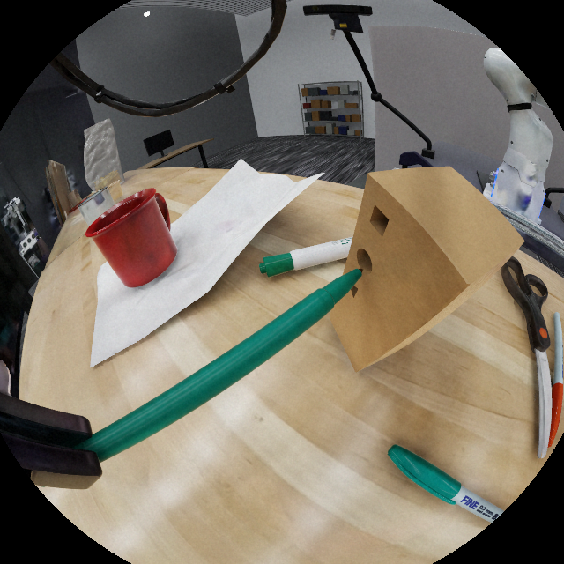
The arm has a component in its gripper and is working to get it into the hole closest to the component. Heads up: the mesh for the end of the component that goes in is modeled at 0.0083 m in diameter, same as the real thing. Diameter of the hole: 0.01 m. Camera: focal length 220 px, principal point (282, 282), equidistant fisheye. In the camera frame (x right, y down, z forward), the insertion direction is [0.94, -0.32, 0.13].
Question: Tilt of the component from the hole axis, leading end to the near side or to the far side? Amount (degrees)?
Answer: Far side, 17 degrees
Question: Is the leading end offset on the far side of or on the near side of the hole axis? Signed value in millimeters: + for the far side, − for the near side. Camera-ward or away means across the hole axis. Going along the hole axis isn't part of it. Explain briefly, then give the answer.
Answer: Leading end at (363, 268), hole at (364, 261)
Gap along the axis ≈ 0.2 mm
Pushed straight in, it lands at (363, 268)
Its miss has a component of 3.0 px to the far side
Scale that way ≈ 1.28 px/mm
Offset = 3.0 / 1.28 = 2.3 mm
So: 2.3
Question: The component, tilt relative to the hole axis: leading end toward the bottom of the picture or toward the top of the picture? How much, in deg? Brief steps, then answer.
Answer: Leading end at (363, 268)
50 mm back along its center line: (252, 352)
If it were straight, that would be at (232, 314)
The difference has a component of 37.4 px toward the bottom of the picture
At about 3.27 px/mm, that's 37.4 / 3.27 = 11.4 mm
Its tail end leans asin(11.4 / 50) = 13° that way, so its leading end points toward the top of the picture
So: Up, 13 degrees
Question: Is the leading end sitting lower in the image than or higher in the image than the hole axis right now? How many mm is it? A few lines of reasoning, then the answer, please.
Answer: Leading end at (363, 268), hole at (364, 261)
Gap along the axis ≈ 0.2 mm
Pushed straight in, it lands at (363, 268)
Its miss has a component of 6.4 px toward the bottom of the picture
Scale that way ≈ 2.71 px/mm
Offset = 6.4 / 2.71 = 2.4 mm
So: Lower, 2.4 mm
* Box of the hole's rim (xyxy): [356, 248, 372, 274]
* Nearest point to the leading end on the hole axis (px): (363, 261)
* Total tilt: 22 degrees
